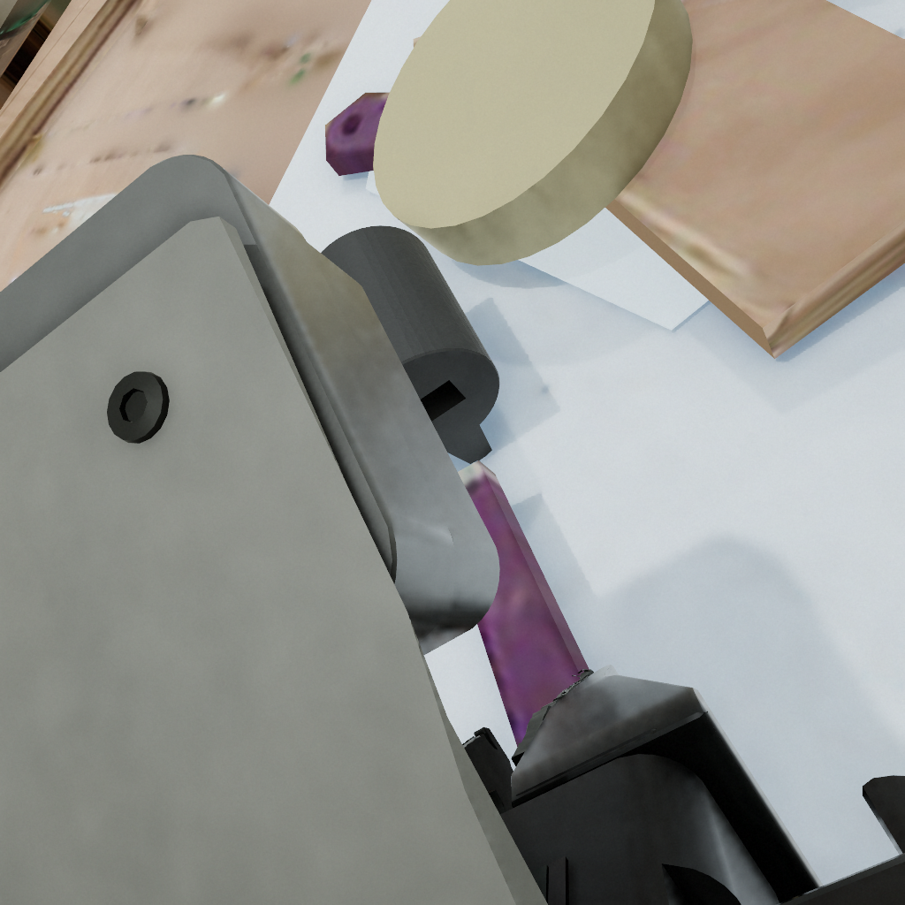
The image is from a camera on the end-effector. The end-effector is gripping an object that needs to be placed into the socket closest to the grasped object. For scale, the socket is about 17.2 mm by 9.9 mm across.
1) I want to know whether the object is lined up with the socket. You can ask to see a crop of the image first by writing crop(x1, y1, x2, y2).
crop(270, 310, 630, 670)
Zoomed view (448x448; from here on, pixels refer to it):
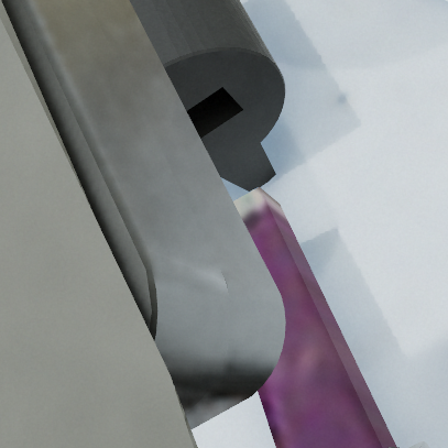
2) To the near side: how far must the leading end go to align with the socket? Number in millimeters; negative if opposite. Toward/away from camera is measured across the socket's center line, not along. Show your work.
Leading end at [240, 209], socket at [198, 121]
Gap along the axis ≈ 17.6 mm
Pushed straight in, it lands at [209, 146]
Its miss has a component of 27.0 px to the far side
Scale that way ≈ 2.91 px/mm
Offset = 27.0 / 2.91 = 9.3 mm
Answer: 9.3
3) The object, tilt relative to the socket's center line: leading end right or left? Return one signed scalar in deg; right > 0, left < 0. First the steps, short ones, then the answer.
Leading end at [240, 209]
50 mm back along its center line: [332, 440]
If it were straight, that would be at [347, 434]
The difference has a component of 16.8 px left
At about 5.87 px/mm, that's 16.8 / 5.87 = 2.9 mm
Its rear end leans asin(2.9 / 50) = 3° that way, so its leading end points right
Answer: 3
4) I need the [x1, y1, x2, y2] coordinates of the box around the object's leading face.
[201, 183, 278, 234]
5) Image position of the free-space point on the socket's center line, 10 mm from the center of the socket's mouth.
[215, 157]
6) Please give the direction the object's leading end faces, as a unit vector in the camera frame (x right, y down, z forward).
[-0.30, -0.76, 0.57]
